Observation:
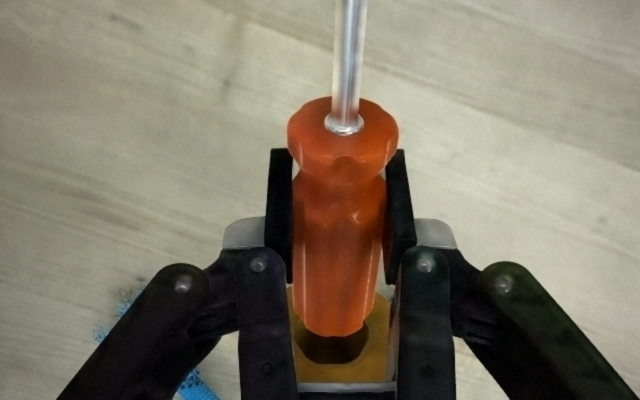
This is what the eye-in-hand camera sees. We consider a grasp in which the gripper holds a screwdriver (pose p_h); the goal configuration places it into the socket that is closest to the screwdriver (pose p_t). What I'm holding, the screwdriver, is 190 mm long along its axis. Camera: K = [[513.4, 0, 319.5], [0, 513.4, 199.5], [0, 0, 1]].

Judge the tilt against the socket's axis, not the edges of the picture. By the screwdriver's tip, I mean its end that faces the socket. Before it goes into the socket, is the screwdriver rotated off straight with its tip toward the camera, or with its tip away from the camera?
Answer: It's rotated with its tip away from the camera.
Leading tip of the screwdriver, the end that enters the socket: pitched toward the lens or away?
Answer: Away
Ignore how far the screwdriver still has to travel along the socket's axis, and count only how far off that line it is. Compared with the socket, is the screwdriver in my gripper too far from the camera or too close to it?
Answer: It's too close to the camera.
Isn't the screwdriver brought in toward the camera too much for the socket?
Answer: Yes
